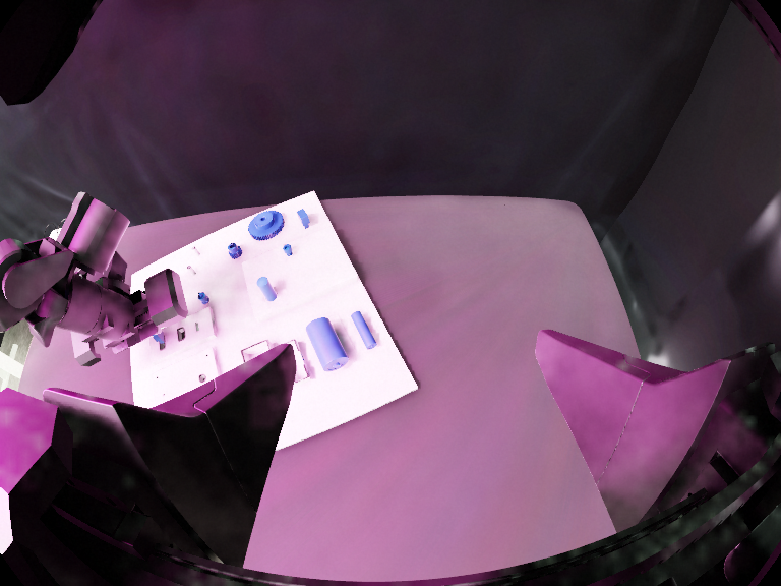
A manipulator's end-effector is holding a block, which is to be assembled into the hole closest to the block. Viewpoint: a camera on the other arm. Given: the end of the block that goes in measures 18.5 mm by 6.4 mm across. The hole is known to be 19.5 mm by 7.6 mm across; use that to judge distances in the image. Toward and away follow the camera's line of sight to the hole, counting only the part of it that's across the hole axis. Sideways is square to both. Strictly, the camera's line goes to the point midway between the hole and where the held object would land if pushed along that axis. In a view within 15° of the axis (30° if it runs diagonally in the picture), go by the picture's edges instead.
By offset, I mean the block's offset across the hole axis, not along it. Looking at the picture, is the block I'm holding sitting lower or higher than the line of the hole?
higher
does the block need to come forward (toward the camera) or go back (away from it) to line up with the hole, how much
forward, 4 mm
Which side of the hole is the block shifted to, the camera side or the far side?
The far side, 4 mm.
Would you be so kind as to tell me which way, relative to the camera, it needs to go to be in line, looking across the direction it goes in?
Toward the camera
